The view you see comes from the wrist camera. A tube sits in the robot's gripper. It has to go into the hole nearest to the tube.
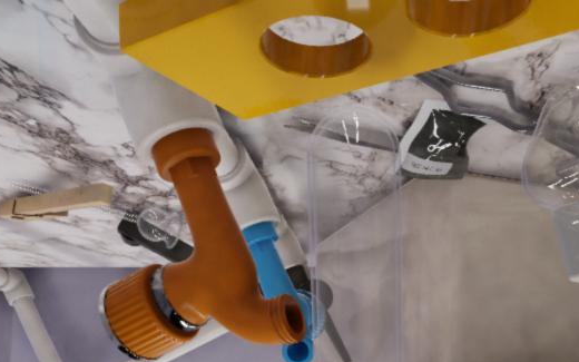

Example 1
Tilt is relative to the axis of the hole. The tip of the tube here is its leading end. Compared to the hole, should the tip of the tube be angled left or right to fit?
Right.

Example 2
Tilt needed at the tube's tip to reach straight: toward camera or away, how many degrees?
Away, 10.5°

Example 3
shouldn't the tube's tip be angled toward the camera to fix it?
no

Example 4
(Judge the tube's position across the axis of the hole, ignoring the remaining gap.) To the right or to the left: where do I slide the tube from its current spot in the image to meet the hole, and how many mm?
To the left, 7.5 mm

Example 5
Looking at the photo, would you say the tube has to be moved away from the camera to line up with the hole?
No

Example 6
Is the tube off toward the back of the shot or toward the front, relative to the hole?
Toward the back

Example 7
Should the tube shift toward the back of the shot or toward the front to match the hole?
Toward the front
